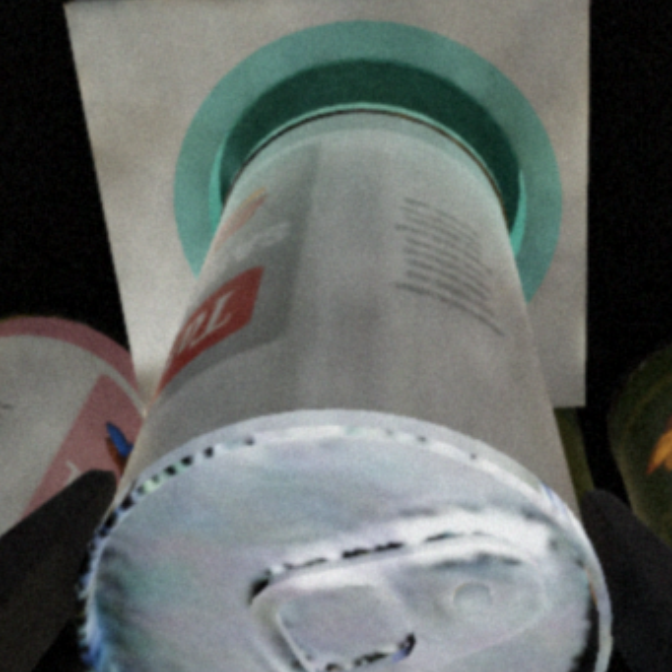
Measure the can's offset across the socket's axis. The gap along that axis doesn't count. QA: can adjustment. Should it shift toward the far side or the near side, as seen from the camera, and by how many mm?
Near side, 4 mm
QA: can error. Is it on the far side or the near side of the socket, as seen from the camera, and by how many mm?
Far side, 4 mm
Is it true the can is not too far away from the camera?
No
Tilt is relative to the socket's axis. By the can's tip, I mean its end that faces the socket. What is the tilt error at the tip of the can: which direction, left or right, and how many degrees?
Left, 2°
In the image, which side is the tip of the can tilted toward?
Left
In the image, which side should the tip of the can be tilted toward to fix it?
Right
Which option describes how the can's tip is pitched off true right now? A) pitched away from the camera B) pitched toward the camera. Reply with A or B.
B
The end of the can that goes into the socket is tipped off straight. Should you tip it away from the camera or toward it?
away
